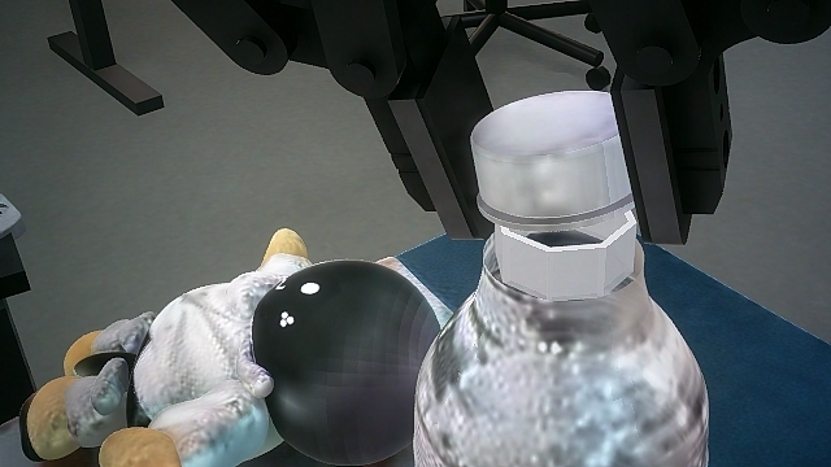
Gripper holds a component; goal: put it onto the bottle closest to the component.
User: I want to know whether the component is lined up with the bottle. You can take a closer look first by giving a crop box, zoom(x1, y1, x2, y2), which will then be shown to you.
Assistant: zoom(420, 10, 730, 320)
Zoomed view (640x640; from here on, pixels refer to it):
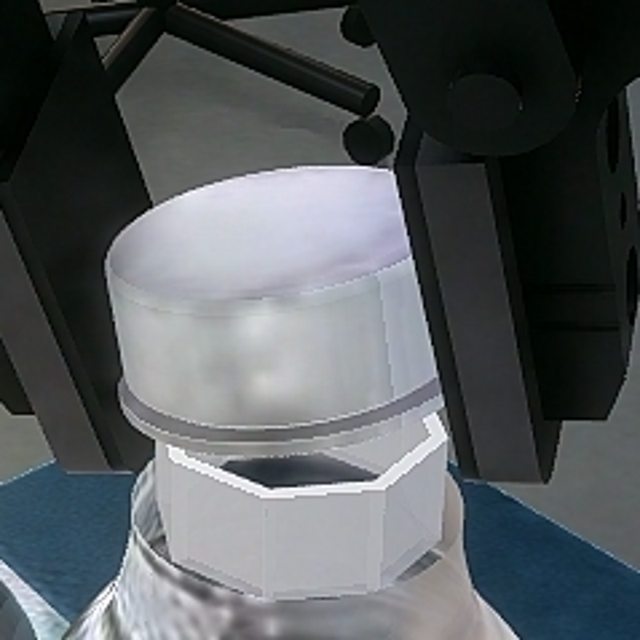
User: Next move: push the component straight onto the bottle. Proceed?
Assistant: Not yet. Tilt the component's back end 8° right and 5° to the near side, pivoting on its leading end. Move the component 1.8 mm to the near side. Then guide it straight on.
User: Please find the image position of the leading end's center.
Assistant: [297, 373]
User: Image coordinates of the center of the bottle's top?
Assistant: [298, 418]
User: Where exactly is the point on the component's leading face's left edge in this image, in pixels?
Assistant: [121, 394]
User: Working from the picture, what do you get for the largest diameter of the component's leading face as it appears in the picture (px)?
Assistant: 364 px
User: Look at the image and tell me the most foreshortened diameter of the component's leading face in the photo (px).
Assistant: 152 px
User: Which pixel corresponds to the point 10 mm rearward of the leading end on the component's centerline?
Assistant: [282, 268]
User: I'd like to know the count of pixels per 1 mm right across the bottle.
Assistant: 11.5
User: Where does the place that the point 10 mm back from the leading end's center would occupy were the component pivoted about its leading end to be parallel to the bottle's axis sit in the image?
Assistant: [300, 272]
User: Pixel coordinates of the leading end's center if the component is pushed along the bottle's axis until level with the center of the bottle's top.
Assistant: [297, 407]
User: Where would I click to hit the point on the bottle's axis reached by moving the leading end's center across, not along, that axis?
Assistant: [299, 384]
